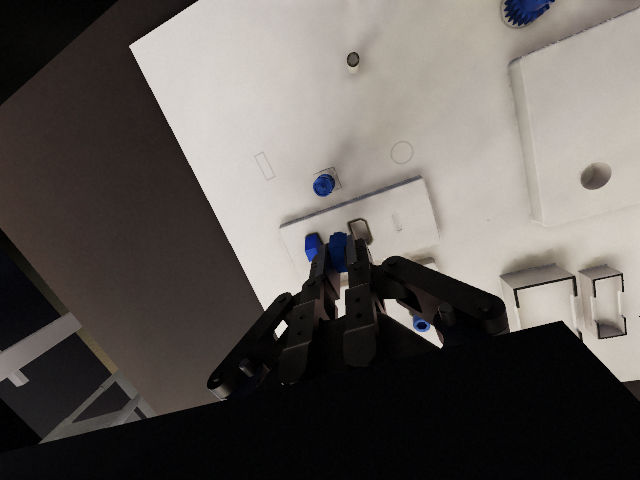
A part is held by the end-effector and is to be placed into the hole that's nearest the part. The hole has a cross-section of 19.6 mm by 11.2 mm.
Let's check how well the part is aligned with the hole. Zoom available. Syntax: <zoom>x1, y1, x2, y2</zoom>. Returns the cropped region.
<zoom>290, 170, 390, 270</zoom>
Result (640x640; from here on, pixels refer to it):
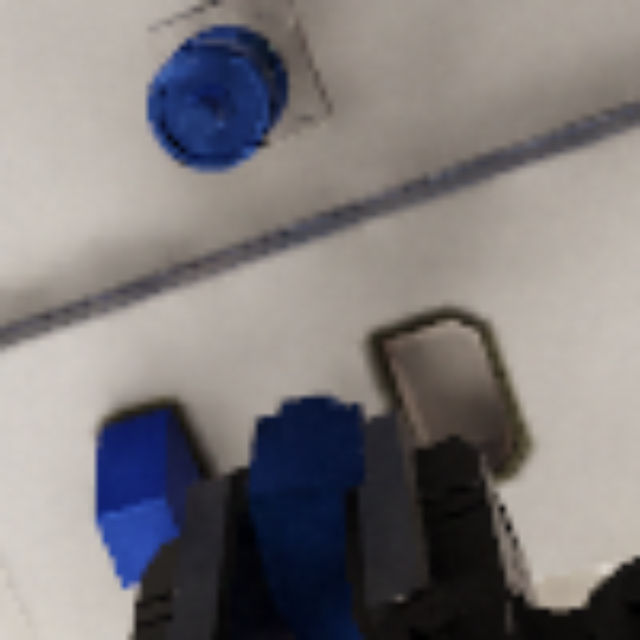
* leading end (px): (325, 458)
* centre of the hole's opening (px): (451, 402)
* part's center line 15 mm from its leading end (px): (325, 522)
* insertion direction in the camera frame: [0.15, -0.35, 0.93]
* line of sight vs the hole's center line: 19°
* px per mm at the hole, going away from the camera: 7.9
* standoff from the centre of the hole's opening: 11.5 mm
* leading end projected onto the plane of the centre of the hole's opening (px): (332, 425)
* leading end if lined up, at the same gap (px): (451, 435)
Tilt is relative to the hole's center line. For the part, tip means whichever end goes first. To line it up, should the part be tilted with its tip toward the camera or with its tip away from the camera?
Tilt it 6° with its tip away from the camera.
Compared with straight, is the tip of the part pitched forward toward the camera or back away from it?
The tip is pitched forward toward the camera.
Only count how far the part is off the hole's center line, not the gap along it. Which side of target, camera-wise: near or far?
Far.
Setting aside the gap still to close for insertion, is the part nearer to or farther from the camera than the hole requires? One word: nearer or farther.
farther
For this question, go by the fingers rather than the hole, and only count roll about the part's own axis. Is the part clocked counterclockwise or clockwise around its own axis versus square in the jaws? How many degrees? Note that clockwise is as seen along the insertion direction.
13° clockwise
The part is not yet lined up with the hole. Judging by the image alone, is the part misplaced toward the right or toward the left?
Toward the left
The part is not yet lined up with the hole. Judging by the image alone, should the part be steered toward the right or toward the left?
Toward the right
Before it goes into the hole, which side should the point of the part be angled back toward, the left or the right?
It should be angled back toward the right.
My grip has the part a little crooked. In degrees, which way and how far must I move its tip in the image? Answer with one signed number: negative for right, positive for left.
-5°
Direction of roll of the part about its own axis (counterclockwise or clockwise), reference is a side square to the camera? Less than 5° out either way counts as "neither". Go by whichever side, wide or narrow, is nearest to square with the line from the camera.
counterclockwise
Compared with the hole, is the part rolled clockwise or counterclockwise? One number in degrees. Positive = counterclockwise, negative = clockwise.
-10
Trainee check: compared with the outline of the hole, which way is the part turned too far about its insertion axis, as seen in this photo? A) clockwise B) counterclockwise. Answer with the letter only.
A
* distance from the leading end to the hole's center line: 14.7 mm
